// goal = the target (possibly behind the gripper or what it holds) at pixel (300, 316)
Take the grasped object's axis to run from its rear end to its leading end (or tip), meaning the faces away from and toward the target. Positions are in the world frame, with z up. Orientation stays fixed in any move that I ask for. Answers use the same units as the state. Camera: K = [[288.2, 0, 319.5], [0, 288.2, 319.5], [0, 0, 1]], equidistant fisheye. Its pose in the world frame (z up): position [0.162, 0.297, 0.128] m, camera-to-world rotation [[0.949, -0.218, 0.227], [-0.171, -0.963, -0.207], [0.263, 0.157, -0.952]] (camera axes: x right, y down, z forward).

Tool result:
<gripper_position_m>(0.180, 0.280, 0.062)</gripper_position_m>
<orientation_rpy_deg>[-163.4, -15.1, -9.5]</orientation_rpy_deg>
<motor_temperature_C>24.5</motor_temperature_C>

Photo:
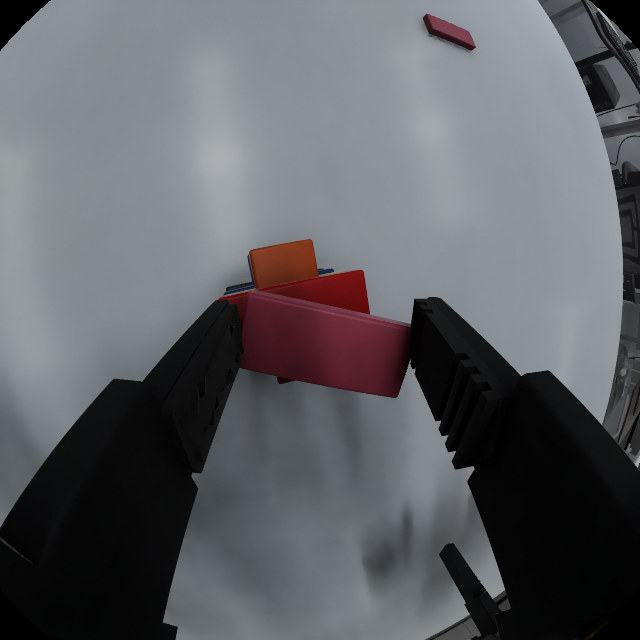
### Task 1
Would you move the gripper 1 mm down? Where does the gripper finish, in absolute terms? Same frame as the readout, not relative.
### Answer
(0.180, 0.280, 0.061)
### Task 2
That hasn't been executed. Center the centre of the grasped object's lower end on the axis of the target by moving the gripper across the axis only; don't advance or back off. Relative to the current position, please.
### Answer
(-0.004, 0.007, 0.000)
